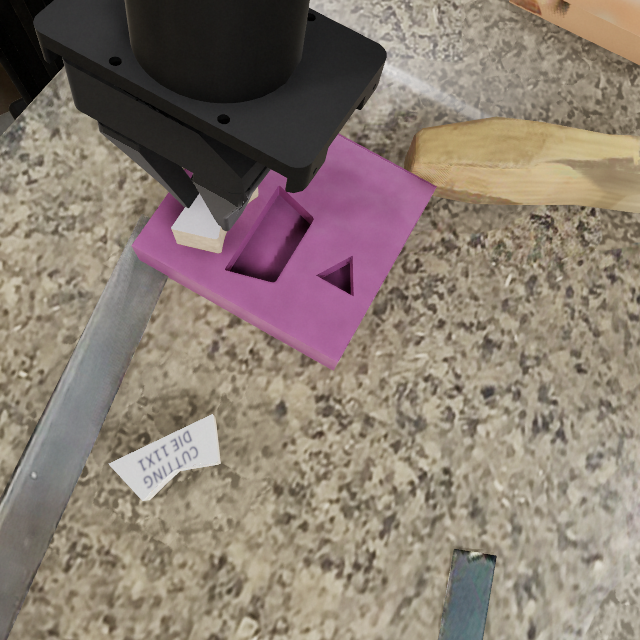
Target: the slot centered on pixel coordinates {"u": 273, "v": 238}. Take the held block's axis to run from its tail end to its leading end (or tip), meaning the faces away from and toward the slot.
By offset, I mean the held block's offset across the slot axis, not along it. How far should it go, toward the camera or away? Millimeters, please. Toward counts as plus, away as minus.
+14.3 mm

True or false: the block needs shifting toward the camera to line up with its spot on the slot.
True

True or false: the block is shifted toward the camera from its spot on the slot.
False

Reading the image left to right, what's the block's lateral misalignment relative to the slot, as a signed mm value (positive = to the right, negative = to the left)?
-24.0 mm

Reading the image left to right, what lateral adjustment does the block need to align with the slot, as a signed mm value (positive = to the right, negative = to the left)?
+24.0 mm

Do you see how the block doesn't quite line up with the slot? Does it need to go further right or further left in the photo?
It needs to go further right.
